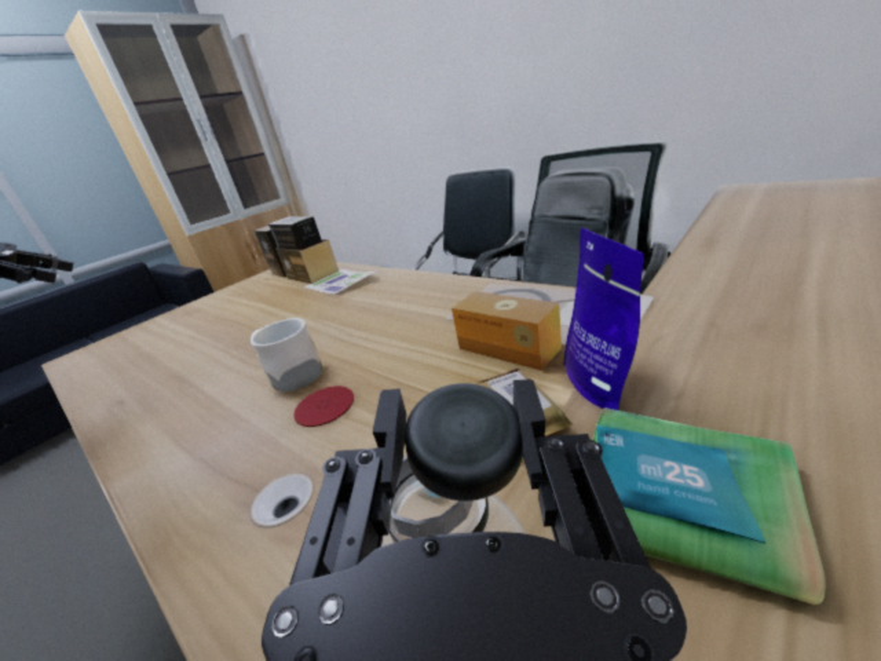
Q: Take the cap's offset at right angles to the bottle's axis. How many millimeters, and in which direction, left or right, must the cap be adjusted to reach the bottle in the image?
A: 17.4 mm, left
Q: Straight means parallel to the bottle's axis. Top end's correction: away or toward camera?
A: away
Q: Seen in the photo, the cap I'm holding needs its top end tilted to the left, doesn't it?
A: Yes
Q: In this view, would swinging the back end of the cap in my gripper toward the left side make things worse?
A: No
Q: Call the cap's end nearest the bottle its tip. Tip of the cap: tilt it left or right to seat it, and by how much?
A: Right by 4°
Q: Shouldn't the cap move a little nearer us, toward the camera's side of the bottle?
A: No
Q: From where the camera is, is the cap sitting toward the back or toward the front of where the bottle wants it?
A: front
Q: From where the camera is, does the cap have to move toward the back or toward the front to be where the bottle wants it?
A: back
